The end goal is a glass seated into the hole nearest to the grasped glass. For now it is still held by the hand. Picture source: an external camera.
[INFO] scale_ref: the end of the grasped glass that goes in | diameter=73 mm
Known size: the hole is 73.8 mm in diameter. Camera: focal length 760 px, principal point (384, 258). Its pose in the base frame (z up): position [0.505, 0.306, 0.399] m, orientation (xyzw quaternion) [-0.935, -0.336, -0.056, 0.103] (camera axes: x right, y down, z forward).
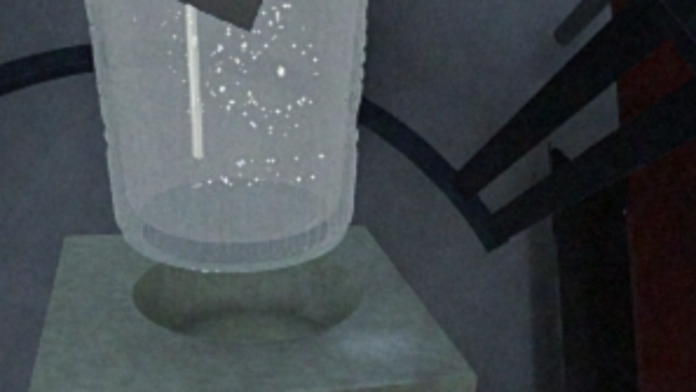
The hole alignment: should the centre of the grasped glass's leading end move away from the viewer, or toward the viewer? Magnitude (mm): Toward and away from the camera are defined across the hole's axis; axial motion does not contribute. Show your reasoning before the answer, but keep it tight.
Leading end at (237, 229), hole at (250, 287)
Gap along the axis ≈ 20.9 mm
Pushed straight in, it lands at (237, 290)
Its miss has a component of 2.8 px toward the viewer
Scale that way ≈ 1.3 px/mm
Offset = 2.8 / 1.3 = 2.2 mm
Answer: Away, 2.2 mm

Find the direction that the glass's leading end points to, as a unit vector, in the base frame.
[0.56, -0.63, -0.54]

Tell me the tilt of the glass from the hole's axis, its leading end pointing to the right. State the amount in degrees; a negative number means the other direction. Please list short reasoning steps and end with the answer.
Leading end at (237, 229)
50 mm back along its center line: (233, 67)
If it were straight, that would be at (236, 67)
The difference has a component of 3.0 px to the left
At about 3.54 px/mm, that's 3.0 / 3.54 = 0.8 mm
Its back end leans asin(0.8 / 50) = 1° that way, so its leading end points to the right
Answer: 1

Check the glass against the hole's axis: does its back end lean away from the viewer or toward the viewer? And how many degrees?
Toward, 1°

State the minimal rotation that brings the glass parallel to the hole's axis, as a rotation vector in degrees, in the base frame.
[-1, 0, -1]
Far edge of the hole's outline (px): (250, 245)
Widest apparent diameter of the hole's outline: 231 px
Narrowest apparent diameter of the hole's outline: 97 px
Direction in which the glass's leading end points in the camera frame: [-0.06, 0.92, 0.39]
